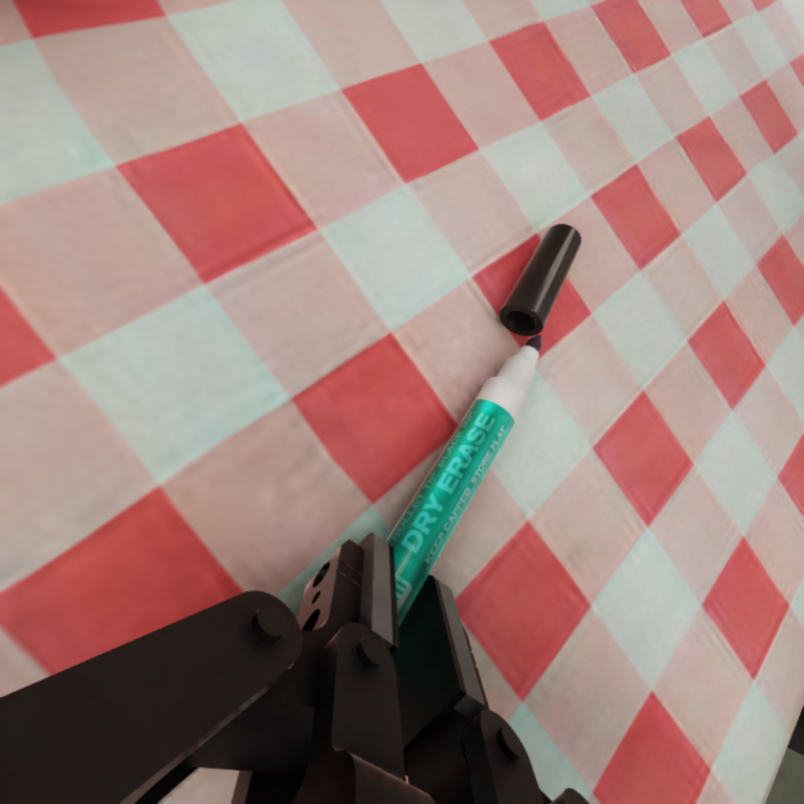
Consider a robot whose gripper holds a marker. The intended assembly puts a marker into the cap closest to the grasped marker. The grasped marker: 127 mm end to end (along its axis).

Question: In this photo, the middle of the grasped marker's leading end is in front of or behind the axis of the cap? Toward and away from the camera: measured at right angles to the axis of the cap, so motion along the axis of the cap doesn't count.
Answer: Behind

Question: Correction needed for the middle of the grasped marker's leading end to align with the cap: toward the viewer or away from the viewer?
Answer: Toward
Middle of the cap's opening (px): (520, 321)
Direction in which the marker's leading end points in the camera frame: [0.54, -0.76, 0.35]
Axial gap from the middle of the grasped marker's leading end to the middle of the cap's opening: 1 mm

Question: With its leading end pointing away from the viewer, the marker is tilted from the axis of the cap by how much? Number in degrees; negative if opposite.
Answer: 2

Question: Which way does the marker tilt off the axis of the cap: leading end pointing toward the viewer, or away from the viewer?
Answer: Away
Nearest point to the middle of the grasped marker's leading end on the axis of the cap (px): (519, 323)

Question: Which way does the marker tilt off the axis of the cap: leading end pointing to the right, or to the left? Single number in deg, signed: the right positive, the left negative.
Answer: 4

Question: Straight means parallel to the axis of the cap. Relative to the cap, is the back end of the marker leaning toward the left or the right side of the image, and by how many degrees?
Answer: Toward the left side, 4 degrees
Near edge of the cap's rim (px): (524, 312)
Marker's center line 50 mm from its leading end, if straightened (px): (481, 454)
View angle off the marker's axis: 52°

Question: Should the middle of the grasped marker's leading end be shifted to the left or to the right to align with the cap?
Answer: Left

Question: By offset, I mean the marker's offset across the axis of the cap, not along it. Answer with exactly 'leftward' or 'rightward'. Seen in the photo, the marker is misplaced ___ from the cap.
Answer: rightward
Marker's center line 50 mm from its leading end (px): (472, 447)
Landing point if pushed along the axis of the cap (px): (540, 333)
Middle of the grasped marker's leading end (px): (539, 335)
